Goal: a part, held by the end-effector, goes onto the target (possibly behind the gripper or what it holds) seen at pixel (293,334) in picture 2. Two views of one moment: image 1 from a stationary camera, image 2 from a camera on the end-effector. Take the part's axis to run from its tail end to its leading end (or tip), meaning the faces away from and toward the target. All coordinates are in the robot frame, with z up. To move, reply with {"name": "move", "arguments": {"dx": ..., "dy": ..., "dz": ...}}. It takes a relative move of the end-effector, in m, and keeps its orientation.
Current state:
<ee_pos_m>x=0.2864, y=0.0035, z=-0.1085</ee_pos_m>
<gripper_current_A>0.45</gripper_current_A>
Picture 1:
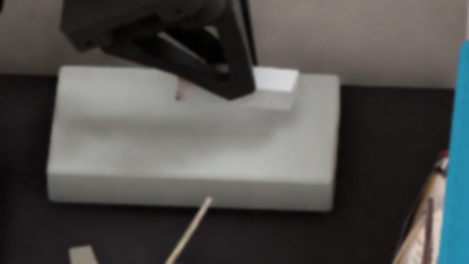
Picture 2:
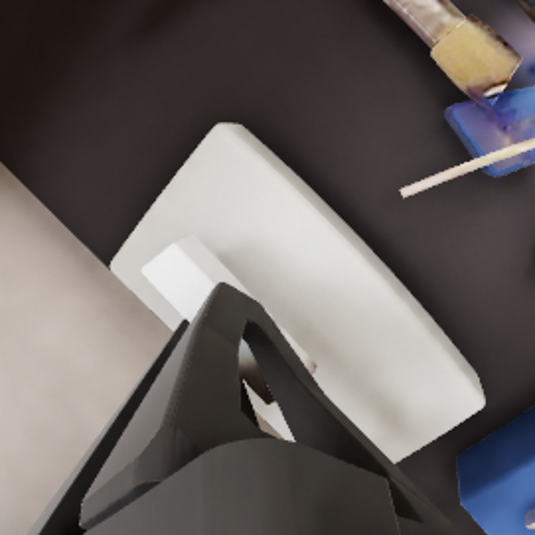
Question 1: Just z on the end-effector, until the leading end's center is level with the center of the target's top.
{"name": "move", "arguments": {"dx": 0.0000, "dy": 0.0000, "dz": -0.0190}}
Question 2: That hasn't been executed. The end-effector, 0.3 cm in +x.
{"name": "move", "arguments": {"dx": 0.0030, "dy": 0.0000, "dz": 0.0000}}
